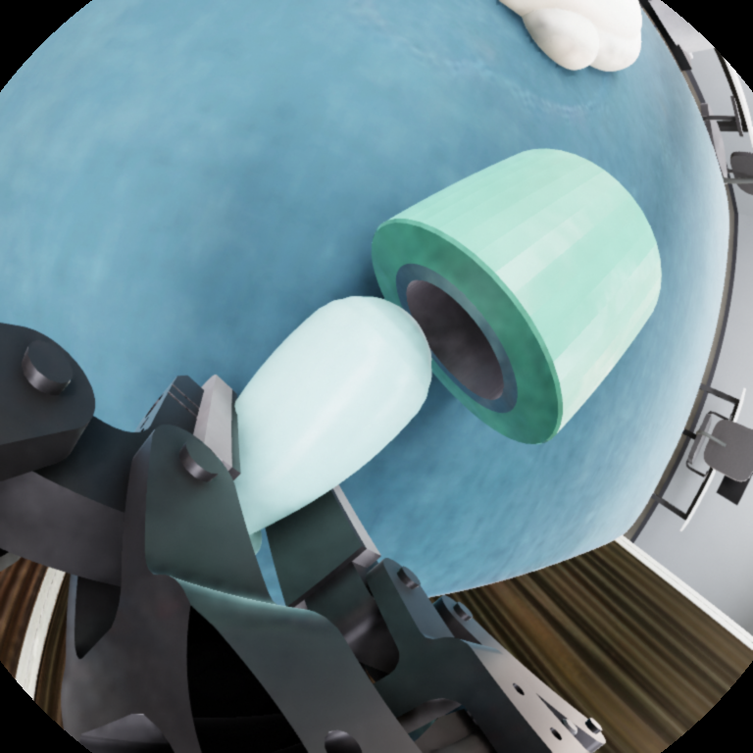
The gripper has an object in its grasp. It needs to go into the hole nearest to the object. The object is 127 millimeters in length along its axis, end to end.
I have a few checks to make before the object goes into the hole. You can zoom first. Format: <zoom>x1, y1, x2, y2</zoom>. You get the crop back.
<zoom>120, 130, 550, 560</zoom>
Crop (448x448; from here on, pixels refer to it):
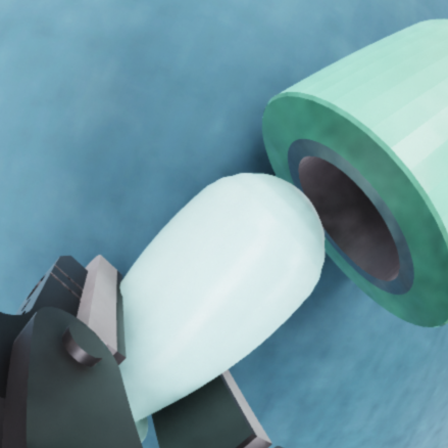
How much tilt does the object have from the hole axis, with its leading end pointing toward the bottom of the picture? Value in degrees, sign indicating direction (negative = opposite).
-7
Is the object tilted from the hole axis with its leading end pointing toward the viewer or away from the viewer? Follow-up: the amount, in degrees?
1° toward
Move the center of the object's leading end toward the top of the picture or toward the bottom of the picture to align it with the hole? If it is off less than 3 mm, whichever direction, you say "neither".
down
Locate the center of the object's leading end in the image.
[303, 196]
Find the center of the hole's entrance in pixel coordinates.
[346, 221]
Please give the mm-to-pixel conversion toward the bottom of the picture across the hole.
4.5
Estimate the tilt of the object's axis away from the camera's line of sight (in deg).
73
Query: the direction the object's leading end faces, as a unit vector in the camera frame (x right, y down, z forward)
[0.71, -0.70, 0.09]
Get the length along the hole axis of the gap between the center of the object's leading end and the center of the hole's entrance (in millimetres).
4.4
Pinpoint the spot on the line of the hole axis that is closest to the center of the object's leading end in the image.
[331, 233]
